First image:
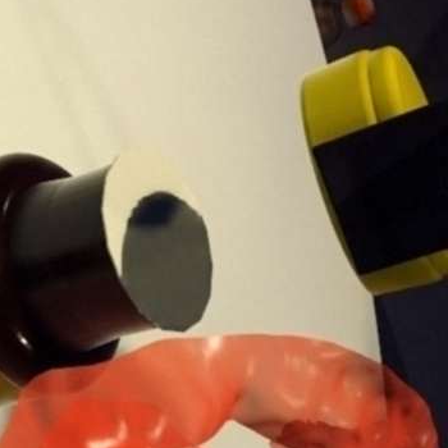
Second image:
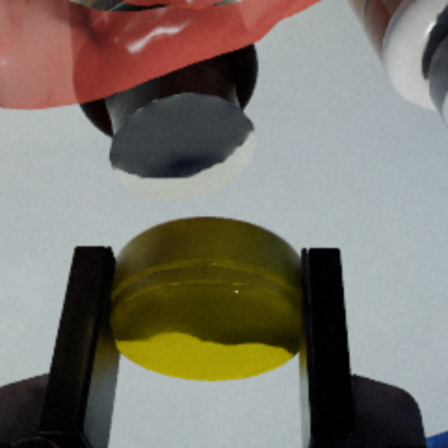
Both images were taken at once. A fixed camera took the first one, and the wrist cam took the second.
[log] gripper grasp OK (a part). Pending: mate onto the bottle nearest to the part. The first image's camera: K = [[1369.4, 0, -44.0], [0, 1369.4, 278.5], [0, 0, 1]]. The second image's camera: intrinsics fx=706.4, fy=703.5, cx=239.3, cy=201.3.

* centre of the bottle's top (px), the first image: [160, 238]
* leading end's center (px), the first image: [342, 183]
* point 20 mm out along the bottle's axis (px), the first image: [254, 211]
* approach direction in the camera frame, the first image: [-0.74, 0.22, 0.63]
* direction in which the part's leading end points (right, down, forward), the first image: [-0.85, 0.28, 0.45]
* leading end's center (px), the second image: [210, 275]
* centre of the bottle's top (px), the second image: [184, 151]
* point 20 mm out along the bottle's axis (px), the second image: [197, 213]
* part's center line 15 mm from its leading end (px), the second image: [207, 338]
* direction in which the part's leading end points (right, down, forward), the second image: [0.01, -0.77, 0.64]
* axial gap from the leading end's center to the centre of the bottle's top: 3.71 cm
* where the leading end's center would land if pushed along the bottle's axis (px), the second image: [182, 152]
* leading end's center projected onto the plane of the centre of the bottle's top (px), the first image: [161, 236]
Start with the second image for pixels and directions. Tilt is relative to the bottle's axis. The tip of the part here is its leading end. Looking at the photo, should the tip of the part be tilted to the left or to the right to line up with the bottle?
To the left.
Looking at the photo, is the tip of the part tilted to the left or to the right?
To the right.
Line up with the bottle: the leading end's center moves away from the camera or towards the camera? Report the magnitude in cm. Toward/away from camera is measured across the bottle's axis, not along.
towards, 0.02 cm
